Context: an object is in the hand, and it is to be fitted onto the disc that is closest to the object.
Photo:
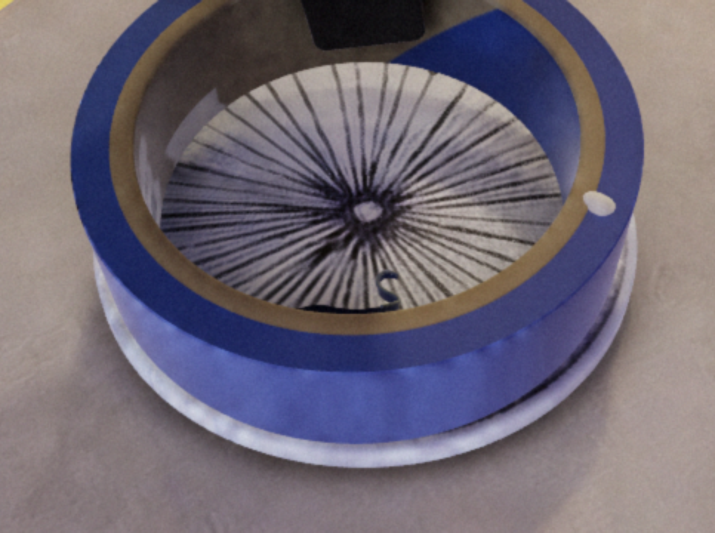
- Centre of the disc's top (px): (366,213)
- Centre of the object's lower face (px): (361,208)
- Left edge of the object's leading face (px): (105,215)
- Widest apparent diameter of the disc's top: 544 px
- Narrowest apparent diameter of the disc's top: 404 px
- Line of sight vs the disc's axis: 42.5 degrees
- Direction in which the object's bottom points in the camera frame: [0.01, 0.56, 0.83]
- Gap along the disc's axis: 6.6 mm
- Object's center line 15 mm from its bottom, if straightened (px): (360,150)
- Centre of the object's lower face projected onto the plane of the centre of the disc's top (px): (362,232)
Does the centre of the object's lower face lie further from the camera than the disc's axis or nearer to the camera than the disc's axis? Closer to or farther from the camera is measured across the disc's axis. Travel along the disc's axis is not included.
Nearer
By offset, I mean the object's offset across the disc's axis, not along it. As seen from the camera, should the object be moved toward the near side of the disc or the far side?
far
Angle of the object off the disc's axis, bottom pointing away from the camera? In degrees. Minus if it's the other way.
6.0
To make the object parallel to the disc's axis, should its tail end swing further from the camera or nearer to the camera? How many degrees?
6.0 degrees further
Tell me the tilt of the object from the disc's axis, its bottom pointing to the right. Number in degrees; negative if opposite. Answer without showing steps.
1.3
